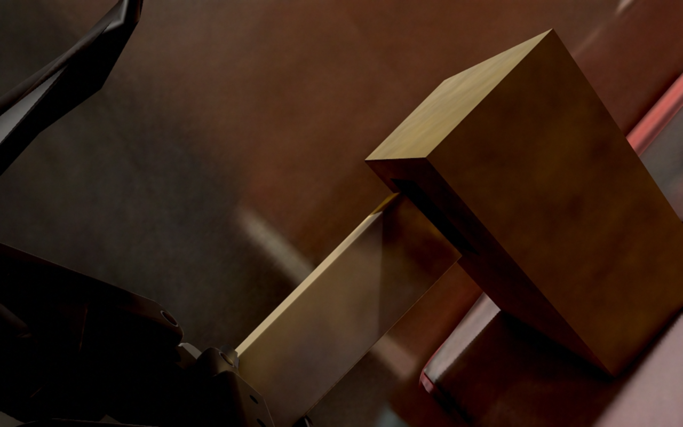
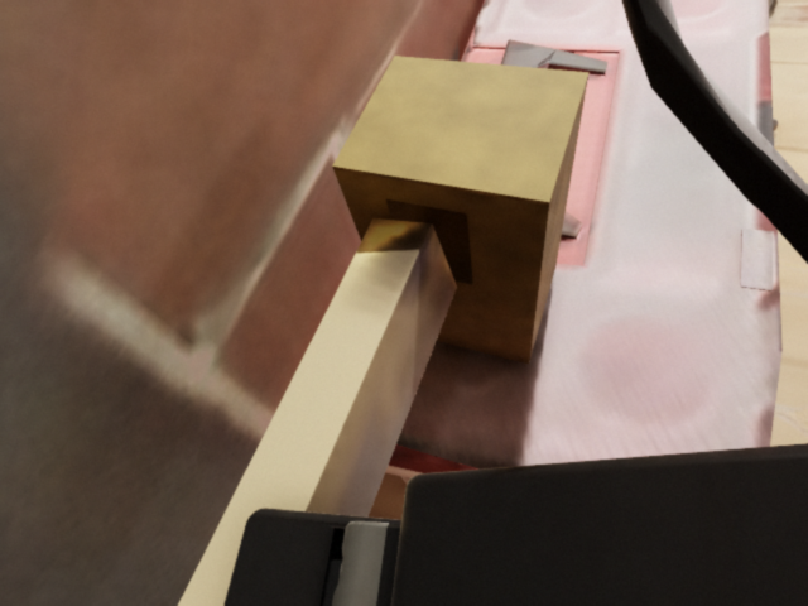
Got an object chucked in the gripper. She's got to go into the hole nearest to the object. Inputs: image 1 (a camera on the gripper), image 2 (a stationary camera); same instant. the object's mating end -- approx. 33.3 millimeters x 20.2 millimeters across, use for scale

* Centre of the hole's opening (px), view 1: (432, 215)
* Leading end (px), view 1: (424, 222)
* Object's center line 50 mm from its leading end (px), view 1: (335, 311)
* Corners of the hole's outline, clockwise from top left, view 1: (389, 178), (414, 180), (481, 256), (447, 241)
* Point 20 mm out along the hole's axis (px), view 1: (396, 252)
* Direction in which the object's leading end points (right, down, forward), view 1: [0.71, -0.70, 0.04]
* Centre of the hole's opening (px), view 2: (432, 245)
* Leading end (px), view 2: (418, 254)
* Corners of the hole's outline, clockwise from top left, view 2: (385, 198), (467, 213), (473, 285), (405, 269)
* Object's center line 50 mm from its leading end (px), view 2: (356, 392)
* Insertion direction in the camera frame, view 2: [0.35, -0.84, 0.42]
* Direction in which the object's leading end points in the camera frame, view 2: [0.36, -0.83, 0.43]
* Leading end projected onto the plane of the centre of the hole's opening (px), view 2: (421, 245)
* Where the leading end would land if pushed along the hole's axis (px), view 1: (430, 216)
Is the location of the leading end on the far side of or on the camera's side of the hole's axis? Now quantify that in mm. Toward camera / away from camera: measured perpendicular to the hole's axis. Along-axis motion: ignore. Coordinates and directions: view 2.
Far side, 3.0 mm
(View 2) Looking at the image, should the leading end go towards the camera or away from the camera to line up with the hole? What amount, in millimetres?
Towards, 3.0 mm
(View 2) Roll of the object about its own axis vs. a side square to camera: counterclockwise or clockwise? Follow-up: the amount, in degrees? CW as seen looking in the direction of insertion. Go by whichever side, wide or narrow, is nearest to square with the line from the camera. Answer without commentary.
Counterclockwise, 31°
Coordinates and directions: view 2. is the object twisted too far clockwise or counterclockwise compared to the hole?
counterclockwise
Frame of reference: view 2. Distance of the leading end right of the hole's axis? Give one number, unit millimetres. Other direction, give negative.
-3.3
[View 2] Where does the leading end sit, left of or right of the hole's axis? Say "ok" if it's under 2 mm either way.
Left
